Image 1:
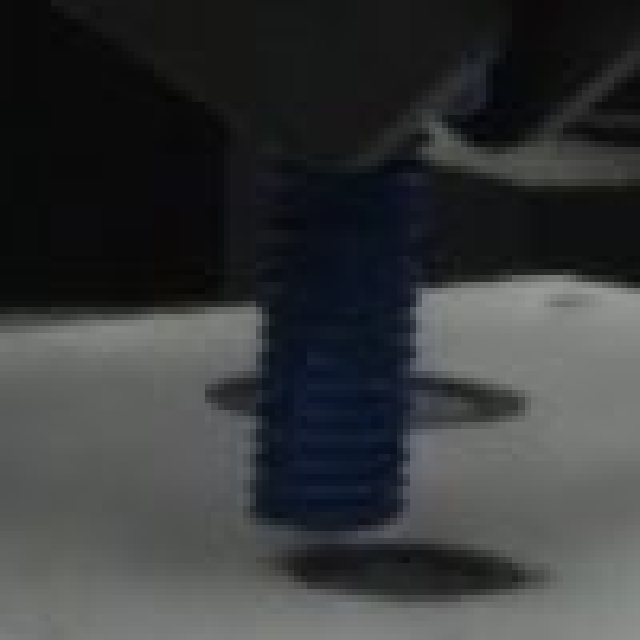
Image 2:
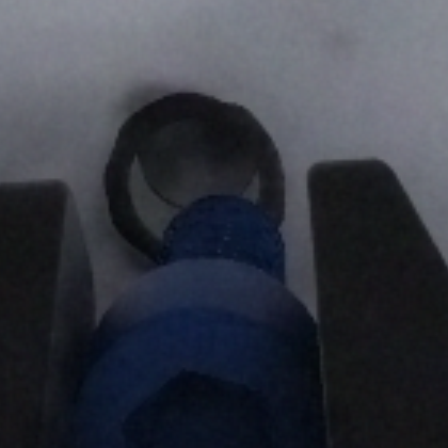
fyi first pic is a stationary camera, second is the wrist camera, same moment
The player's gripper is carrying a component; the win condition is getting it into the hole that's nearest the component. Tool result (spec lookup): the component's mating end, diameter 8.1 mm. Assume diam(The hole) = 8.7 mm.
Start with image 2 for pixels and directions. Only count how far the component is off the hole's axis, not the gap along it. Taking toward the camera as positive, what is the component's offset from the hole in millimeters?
-3.6 mm
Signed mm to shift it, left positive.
2.3 mm
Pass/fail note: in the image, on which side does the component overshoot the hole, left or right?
Right
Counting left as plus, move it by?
2.3 mm
